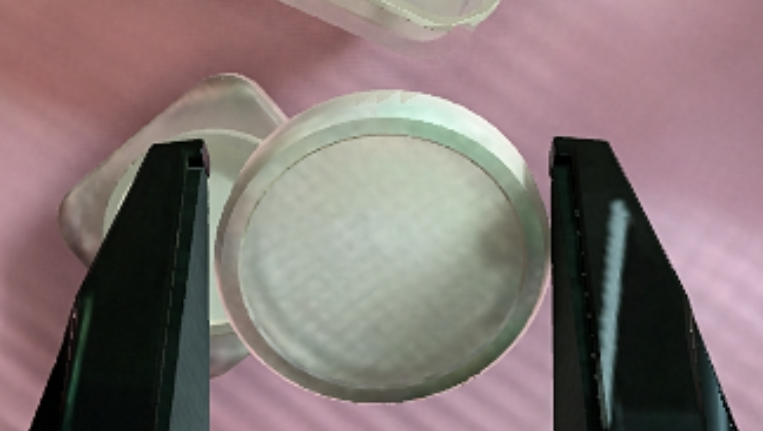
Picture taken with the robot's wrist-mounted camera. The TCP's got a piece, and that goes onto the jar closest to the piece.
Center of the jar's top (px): [206, 234]
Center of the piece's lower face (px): [382, 239]
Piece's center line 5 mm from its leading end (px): [382, 259]
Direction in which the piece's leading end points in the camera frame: [0.07, -0.32, 0.94]
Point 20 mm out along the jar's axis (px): [182, 258]
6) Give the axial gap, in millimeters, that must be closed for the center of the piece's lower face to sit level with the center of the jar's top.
Unclear from nearly end-on: roughly 18 to 36 mm. A side view would settle it.
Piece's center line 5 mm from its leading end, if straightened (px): [381, 246]
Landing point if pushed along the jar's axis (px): [383, 204]
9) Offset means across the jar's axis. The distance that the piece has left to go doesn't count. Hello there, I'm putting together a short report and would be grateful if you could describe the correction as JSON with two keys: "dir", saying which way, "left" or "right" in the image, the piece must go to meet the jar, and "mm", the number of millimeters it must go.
{"dir": "left", "mm": 21}
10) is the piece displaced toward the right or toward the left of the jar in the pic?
toward the right
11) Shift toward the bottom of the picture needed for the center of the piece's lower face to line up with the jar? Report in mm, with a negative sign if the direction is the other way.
4
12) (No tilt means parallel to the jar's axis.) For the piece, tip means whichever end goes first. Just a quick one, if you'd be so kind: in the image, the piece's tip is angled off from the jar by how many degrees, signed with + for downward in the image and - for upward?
-14°
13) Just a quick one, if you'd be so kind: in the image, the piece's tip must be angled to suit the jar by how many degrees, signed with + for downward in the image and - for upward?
+14°
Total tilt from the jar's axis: 14 deg
